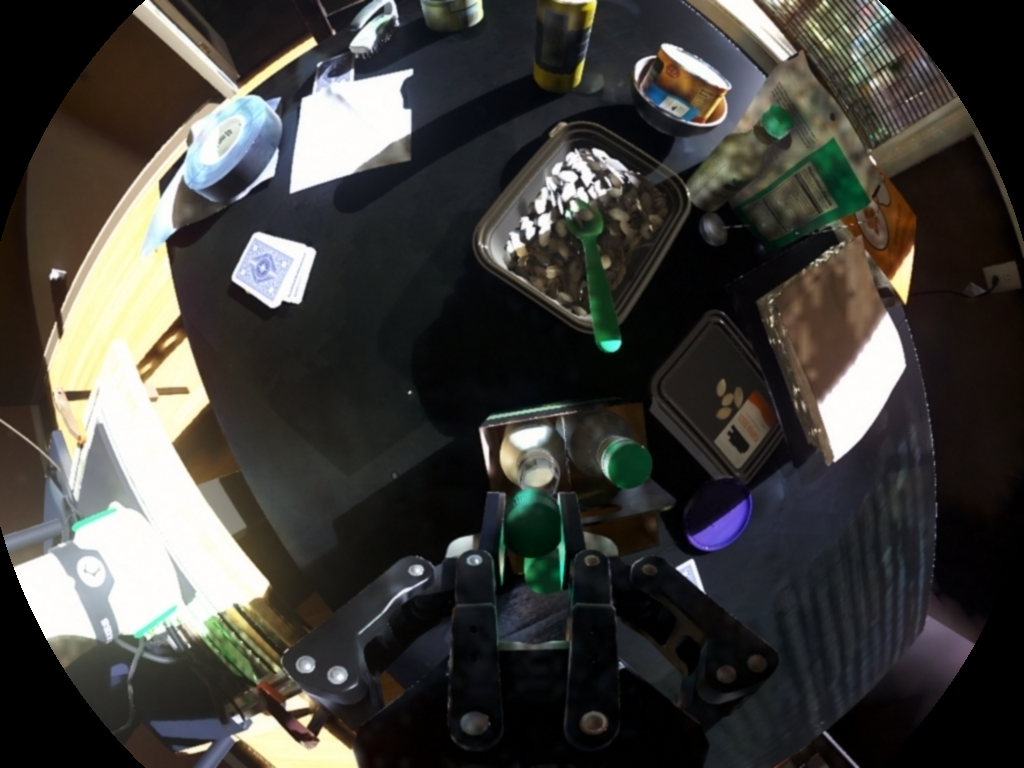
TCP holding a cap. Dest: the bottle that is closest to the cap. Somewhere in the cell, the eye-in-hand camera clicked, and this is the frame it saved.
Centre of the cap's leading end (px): [531, 514]
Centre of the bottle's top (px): [540, 483]
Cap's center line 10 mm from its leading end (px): [531, 524]
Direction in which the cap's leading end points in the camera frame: [0.04, -0.06, 1.00]
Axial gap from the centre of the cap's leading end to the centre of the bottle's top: 0.0360 m
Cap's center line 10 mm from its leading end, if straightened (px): [532, 523]
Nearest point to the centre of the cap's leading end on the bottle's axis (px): [545, 506]
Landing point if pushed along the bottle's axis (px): [528, 490]
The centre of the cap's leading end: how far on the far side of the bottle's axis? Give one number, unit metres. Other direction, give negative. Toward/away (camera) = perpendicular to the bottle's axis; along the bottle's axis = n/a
0.0029
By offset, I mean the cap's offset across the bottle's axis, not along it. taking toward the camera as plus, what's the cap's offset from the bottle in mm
-2.9 mm
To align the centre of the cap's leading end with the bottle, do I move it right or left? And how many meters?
0.0065 m right
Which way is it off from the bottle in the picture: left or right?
Left
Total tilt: 3 deg
